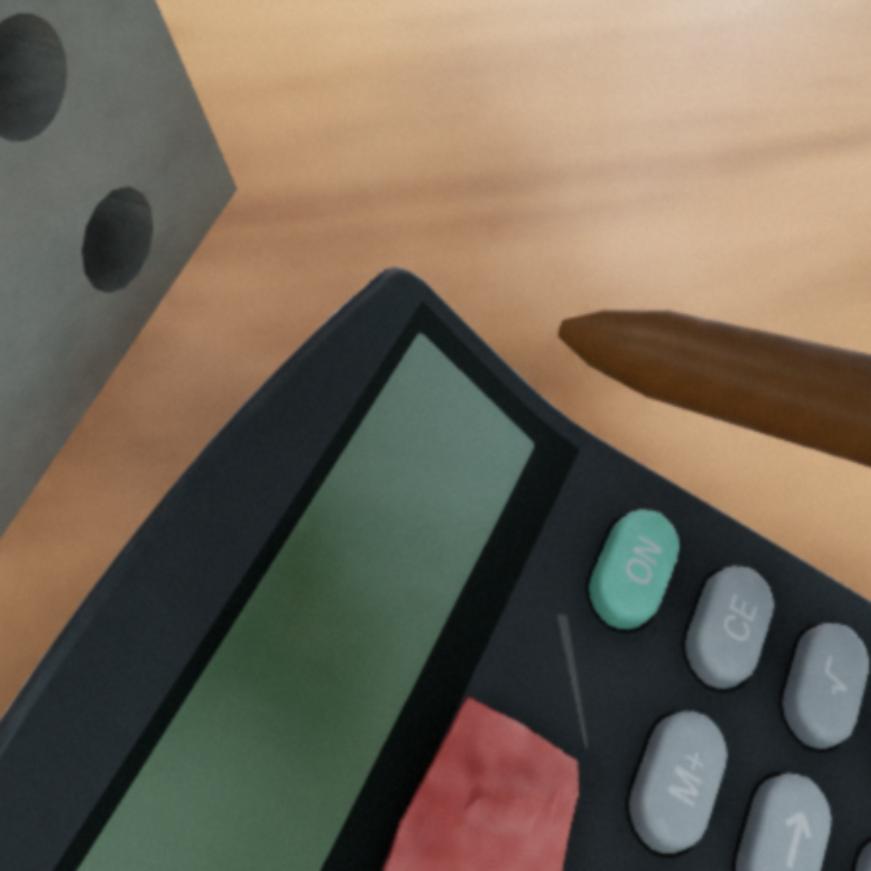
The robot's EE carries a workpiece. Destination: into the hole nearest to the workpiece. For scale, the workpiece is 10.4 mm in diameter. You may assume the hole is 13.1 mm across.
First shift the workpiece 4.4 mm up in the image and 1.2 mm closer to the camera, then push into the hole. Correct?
No. That move goes the wrong way. Shift the workpiece 4.4 mm down in the image and 1.2 mm closer to the camera. Then slide it straight in.
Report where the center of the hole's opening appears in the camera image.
(118, 240)
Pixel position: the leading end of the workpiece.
(561, 328)
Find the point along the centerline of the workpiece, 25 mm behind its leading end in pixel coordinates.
(811, 395)
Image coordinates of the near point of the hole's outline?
(84, 231)
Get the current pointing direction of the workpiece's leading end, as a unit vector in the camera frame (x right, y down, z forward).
[-0.89, -0.27, 0.37]
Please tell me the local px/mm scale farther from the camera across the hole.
5.2
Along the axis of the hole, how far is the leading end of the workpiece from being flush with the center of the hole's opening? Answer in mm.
54.7 mm
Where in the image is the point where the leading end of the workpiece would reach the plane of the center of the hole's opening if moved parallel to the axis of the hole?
(134, 206)
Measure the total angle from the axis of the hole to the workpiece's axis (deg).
1°
